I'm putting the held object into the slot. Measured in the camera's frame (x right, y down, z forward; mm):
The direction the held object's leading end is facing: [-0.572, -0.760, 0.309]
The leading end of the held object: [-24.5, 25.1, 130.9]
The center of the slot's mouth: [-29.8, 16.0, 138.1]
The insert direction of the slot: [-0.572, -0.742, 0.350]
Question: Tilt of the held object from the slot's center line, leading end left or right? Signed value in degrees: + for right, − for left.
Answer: 0
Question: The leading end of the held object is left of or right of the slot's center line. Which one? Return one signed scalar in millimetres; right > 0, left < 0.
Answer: -2.1
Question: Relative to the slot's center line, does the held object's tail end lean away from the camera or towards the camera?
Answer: Away
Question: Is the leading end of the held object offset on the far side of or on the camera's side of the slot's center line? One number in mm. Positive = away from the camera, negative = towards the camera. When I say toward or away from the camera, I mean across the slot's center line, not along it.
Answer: -2.7
